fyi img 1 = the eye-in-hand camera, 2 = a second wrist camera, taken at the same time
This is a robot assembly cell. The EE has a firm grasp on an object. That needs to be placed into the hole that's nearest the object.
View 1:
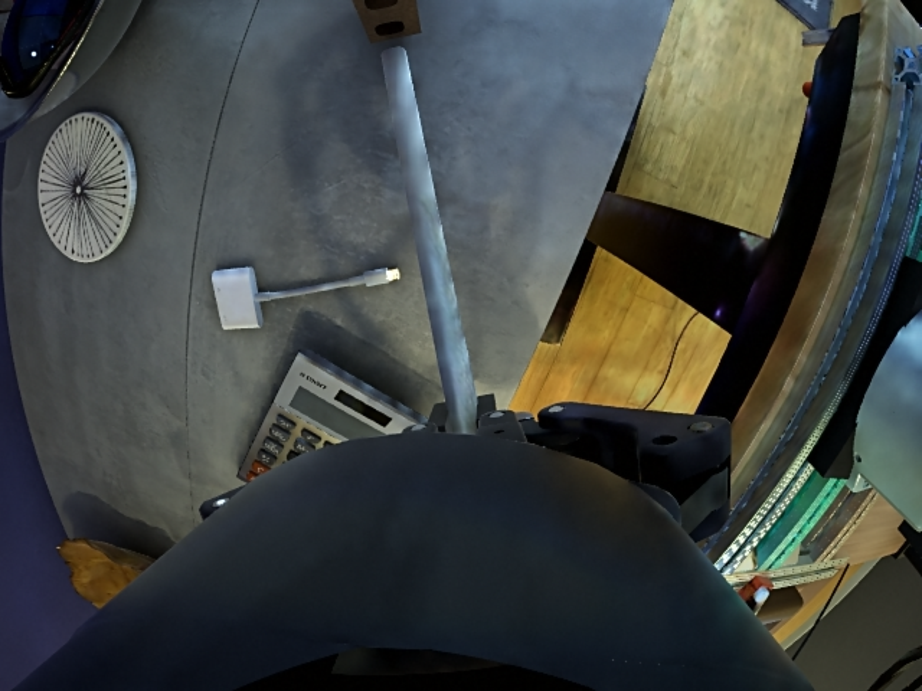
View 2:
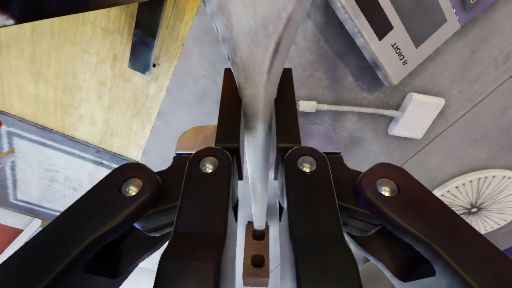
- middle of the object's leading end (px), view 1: [393, 52]
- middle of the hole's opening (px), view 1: [389, 28]
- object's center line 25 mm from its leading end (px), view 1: [401, 96]
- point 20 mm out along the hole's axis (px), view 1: [396, 65]
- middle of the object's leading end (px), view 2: [259, 225]
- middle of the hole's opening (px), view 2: [258, 234]
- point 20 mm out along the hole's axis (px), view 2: [258, 226]
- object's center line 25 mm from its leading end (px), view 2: [259, 217]
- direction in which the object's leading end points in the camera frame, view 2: [0.02, 0.56, 0.83]
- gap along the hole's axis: 10 mm
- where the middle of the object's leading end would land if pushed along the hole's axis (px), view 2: [259, 229]
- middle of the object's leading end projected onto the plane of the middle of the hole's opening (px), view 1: [389, 34]

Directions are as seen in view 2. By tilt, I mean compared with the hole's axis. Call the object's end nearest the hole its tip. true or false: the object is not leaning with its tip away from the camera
false

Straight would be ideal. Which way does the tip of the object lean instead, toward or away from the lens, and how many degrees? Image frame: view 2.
Away from the lens, 9°

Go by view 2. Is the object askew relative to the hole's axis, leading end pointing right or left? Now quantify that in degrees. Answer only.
1 deg right

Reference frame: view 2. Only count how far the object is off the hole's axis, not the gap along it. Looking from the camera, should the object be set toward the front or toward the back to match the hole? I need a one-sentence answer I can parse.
It should be set toward the front.

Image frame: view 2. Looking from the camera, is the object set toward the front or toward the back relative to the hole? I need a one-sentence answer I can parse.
It is set toward the back.

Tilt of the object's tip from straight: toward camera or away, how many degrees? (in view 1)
Away, 9°

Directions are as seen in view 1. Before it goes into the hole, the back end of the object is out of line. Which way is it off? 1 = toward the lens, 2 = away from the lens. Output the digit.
1

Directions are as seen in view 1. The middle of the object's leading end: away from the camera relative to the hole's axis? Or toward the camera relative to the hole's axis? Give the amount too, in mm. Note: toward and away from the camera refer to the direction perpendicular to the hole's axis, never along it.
5 mm away

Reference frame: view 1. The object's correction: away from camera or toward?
Toward the camera.
